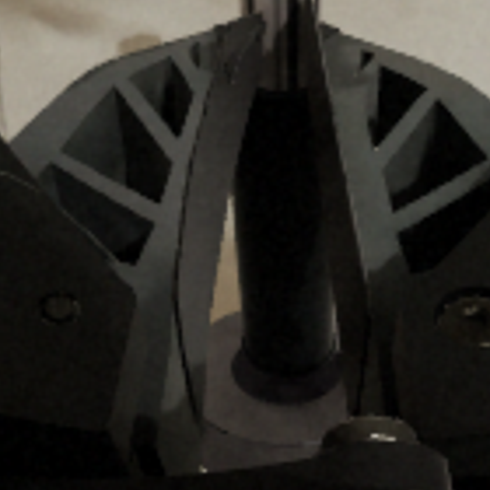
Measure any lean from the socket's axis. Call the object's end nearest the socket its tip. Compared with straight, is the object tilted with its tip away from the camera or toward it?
It's tilted with its tip away from the camera.
